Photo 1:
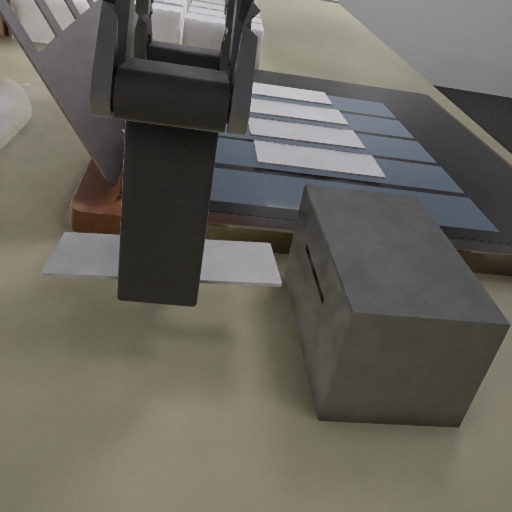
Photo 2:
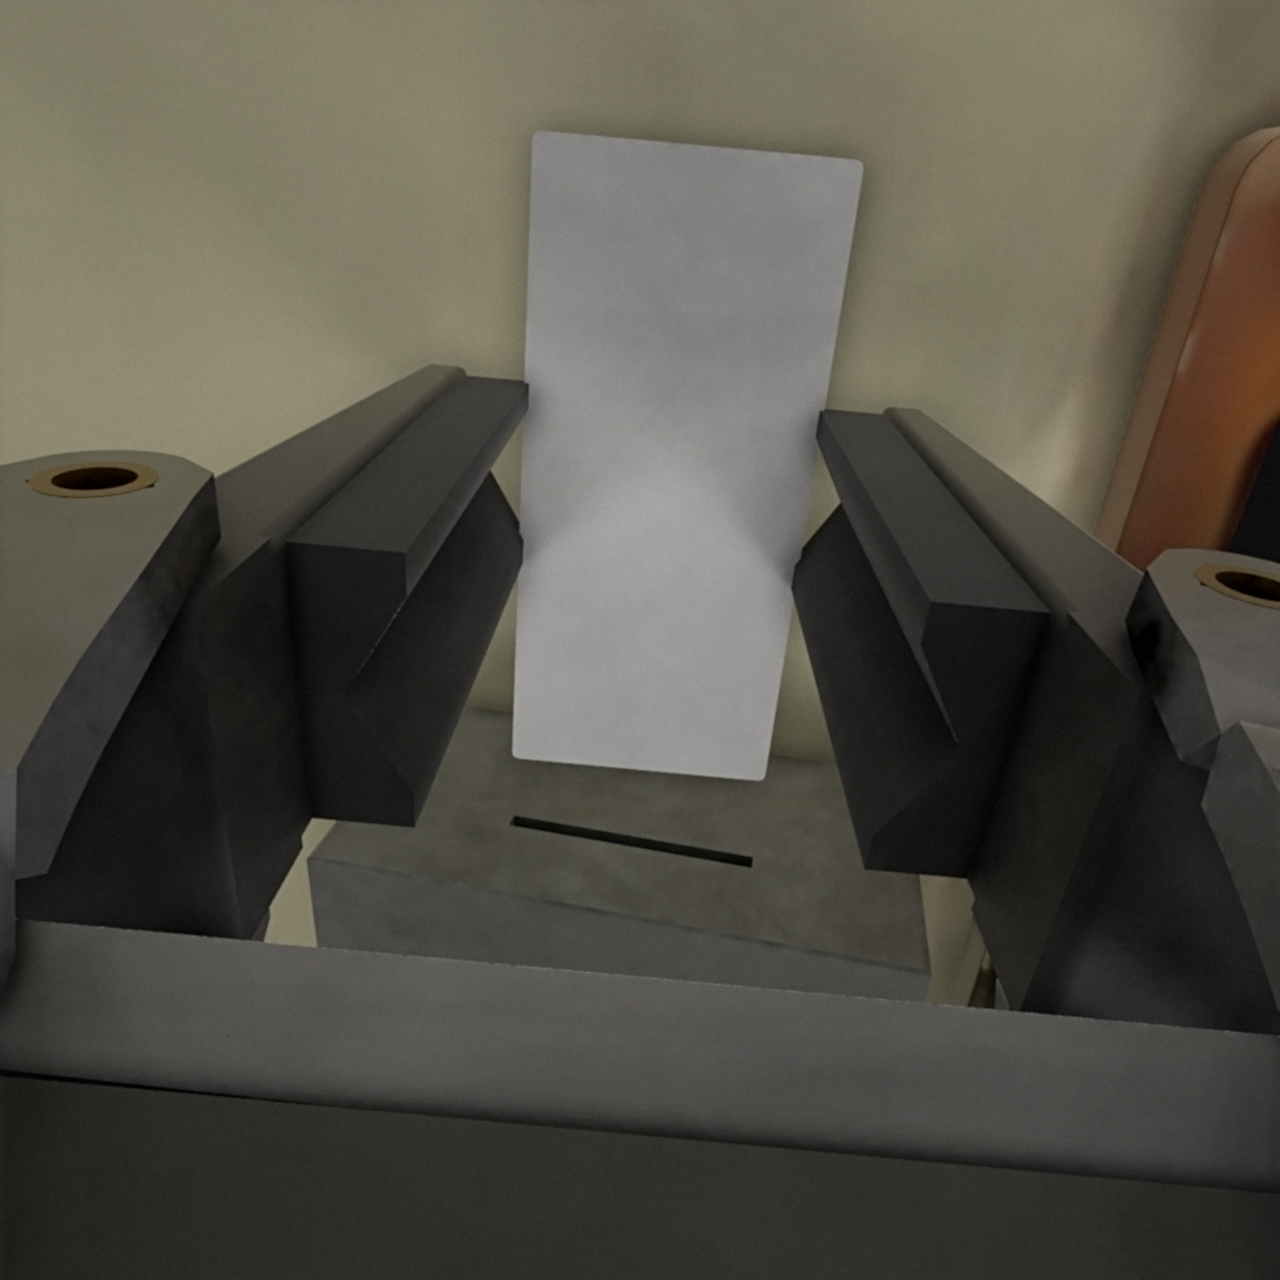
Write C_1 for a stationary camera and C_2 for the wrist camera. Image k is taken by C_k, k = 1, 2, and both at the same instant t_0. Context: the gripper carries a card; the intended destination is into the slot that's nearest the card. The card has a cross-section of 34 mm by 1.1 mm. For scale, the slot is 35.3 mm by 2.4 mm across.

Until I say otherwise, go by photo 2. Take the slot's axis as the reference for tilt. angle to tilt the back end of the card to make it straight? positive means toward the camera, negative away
+3°
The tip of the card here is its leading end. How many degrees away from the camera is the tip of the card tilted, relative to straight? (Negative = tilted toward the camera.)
-3°
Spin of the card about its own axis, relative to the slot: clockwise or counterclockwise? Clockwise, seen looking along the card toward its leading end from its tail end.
Counterclockwise
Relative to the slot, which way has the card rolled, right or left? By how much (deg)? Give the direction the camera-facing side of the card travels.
8 degrees right
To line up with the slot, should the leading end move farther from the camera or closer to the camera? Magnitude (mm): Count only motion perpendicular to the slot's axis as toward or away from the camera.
1.7 mm farther
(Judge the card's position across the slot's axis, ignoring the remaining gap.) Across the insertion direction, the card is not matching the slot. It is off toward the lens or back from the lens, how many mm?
Toward the lens, 1.7 mm.
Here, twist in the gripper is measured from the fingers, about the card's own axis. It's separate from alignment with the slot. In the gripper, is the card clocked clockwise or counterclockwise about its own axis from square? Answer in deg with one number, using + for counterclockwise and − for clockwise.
0
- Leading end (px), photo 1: x=275, y=263
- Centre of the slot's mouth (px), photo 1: x=314, y=271
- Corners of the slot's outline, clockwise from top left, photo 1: x=306, y=242, x=324, y=299, x=322, y=305, x=305, y=248
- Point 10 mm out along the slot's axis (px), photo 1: x=286, y=269
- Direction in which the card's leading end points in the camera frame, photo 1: [0.99, 0.05, 0.12]
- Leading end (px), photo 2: x=638, y=767
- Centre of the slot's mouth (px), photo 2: x=629, y=840
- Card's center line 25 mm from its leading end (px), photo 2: x=655, y=594
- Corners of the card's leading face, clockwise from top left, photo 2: x=513, y=753, x=763, y=776, x=764, y=781, x=512, y=757
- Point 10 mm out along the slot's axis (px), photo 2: x=634, y=783
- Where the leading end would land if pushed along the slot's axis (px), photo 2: x=631, y=849
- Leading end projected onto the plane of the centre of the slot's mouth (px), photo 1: x=314, y=266
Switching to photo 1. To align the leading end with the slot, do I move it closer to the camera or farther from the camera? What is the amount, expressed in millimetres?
0.3 mm farther
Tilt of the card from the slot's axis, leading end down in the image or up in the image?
Up
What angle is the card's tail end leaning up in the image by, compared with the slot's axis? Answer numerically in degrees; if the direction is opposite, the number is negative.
-2
